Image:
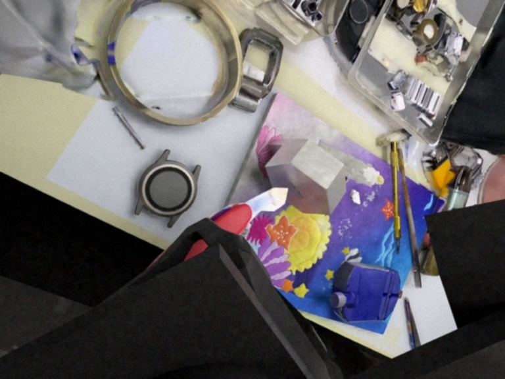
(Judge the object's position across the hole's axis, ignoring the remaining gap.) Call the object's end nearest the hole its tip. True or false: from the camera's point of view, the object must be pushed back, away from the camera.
True

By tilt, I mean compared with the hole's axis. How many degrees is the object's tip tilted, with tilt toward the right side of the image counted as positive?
13°

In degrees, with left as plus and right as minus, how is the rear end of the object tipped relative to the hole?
+13°

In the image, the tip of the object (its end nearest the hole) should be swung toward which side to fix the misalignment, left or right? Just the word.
left

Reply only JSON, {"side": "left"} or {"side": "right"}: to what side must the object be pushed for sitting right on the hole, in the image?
{"side": "right"}

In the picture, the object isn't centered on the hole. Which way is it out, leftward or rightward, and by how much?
Leftward, 5.6 mm
